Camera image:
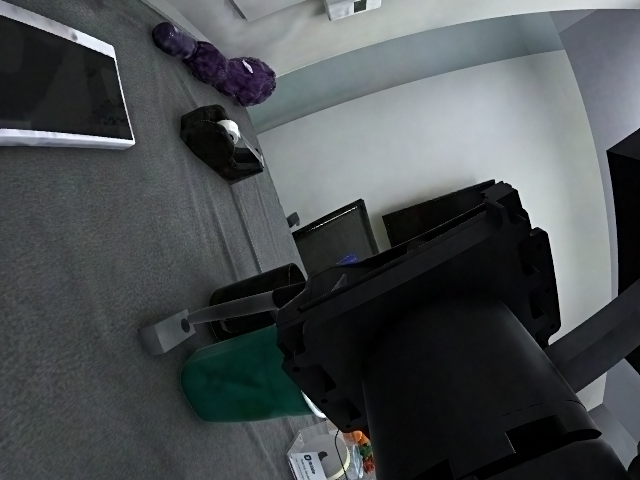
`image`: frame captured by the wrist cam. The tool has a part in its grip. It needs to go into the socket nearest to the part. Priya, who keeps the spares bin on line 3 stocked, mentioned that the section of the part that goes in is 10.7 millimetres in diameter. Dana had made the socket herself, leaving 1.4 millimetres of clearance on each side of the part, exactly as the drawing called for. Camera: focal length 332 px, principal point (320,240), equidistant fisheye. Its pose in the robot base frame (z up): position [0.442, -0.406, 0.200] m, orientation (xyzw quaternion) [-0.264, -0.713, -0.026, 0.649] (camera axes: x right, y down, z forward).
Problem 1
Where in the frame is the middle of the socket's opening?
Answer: (185,325)
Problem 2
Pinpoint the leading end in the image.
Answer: (190,319)
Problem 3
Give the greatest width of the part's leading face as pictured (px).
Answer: 10
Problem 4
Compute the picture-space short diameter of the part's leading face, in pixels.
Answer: 8
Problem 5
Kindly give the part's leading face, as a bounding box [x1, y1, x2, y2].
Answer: [186, 314, 194, 324]
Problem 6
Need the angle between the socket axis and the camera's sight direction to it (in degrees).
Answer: 54
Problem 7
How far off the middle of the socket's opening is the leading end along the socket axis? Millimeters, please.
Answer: 10 mm
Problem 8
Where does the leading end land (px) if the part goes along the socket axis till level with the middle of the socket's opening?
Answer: (181,321)
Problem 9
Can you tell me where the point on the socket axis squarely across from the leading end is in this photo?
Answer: (194,323)
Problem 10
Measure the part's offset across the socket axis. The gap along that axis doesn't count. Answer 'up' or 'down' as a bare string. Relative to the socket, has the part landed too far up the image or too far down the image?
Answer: up
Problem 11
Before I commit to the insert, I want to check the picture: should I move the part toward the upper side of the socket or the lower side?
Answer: Move it toward the lower side in the picture.
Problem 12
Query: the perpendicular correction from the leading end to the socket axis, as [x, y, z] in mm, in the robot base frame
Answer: [-1.3, 6.0, 0.0]
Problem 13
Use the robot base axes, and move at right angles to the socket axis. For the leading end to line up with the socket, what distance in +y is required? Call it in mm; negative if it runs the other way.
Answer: 6
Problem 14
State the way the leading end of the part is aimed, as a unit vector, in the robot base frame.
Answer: [-0.31, 0.18, -0.93]
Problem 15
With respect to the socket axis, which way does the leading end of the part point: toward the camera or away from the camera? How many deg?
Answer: 21° away
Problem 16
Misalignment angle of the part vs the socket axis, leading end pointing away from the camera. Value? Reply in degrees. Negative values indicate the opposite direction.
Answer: 21
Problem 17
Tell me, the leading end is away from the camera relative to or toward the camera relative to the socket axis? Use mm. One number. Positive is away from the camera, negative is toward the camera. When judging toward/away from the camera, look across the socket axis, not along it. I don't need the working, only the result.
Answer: -4
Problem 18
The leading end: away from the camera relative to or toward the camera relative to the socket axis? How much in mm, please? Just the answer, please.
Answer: 4 mm toward
